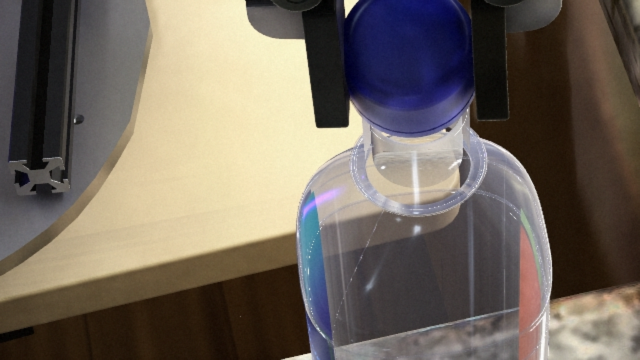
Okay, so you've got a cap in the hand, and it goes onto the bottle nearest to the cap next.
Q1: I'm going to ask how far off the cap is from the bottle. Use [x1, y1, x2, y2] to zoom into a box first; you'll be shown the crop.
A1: [280, 0, 530, 250]
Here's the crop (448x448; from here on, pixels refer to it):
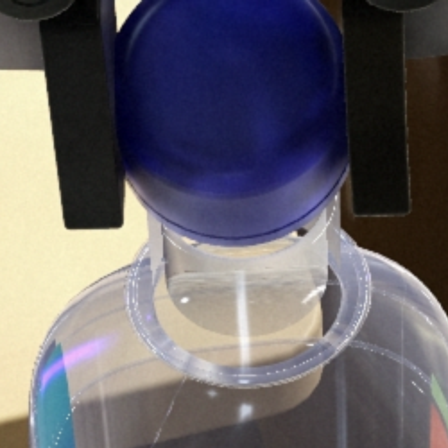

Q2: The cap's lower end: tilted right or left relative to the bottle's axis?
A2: Right

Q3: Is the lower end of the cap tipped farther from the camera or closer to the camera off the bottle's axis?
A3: Farther

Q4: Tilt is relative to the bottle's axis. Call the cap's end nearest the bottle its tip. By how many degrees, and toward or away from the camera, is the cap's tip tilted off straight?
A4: 25 degrees, away from the camera.

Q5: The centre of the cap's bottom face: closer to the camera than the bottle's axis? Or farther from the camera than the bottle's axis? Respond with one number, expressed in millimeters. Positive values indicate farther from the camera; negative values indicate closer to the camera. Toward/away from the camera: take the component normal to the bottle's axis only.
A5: 0.5
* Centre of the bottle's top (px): [242, 194]
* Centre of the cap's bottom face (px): [236, 131]
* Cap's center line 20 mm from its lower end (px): [227, 81]
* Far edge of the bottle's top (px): [238, 122]
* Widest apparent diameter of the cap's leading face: 242 px
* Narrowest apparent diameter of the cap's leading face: 229 px
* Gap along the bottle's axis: 11.4 mm
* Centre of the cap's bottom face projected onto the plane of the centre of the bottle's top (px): [239, 191]
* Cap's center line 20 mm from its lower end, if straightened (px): [230, 20]
